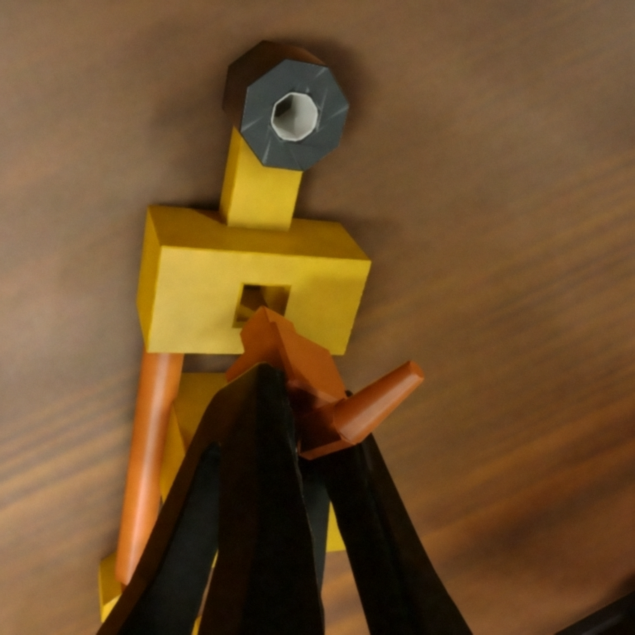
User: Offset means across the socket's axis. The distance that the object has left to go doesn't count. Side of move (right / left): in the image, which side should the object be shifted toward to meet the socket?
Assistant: Right
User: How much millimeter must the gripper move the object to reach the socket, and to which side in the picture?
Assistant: 0.9 mm to the right
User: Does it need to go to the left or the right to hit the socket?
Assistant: right
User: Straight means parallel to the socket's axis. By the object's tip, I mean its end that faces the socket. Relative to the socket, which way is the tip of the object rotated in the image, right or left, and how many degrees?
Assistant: Right, 5 degrees
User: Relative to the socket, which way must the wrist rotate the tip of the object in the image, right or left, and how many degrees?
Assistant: Left, 5 degrees
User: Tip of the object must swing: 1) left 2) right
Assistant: 1
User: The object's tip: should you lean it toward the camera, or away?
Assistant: away
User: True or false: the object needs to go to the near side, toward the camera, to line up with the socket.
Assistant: True
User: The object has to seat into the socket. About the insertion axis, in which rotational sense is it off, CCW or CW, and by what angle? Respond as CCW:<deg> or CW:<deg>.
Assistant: CW:26
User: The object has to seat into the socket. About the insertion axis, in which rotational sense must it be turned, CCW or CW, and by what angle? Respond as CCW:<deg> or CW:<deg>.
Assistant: CCW:26
